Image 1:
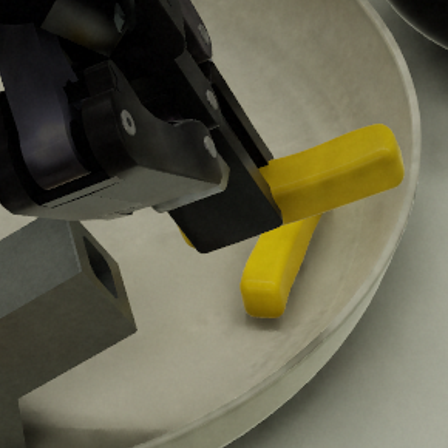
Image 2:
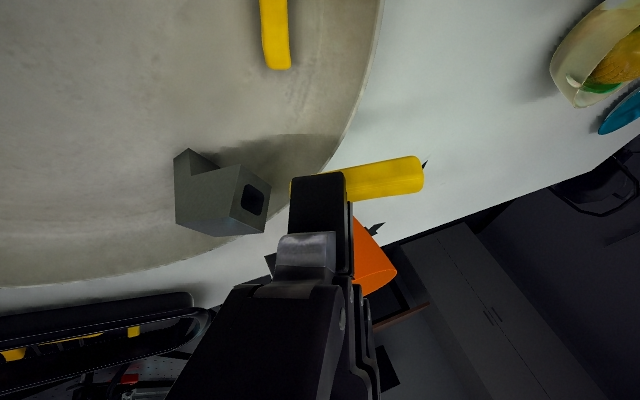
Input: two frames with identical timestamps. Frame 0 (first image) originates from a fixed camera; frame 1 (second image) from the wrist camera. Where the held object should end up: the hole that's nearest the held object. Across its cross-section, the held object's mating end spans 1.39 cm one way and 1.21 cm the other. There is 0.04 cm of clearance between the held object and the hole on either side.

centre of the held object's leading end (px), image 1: (178, 222)
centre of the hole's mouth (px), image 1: (100, 267)
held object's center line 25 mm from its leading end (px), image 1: (278, 190)
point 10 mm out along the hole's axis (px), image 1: (136, 246)
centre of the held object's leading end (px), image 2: (292, 195)
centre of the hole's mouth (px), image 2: (253, 200)
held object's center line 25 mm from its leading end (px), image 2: (348, 185)
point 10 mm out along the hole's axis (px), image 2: (270, 197)
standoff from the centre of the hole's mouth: 21.9 mm
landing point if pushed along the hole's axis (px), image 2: (253, 201)
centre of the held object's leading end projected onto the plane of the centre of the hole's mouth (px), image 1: (99, 267)
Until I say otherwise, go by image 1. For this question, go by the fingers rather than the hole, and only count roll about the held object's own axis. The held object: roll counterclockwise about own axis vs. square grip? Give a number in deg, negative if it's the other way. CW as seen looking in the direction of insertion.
-1
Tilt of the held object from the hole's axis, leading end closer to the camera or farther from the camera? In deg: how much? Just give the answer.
3 degrees farther
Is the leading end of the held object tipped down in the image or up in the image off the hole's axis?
up
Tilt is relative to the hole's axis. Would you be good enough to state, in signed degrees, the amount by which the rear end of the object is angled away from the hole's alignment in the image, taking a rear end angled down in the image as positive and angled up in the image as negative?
+12°
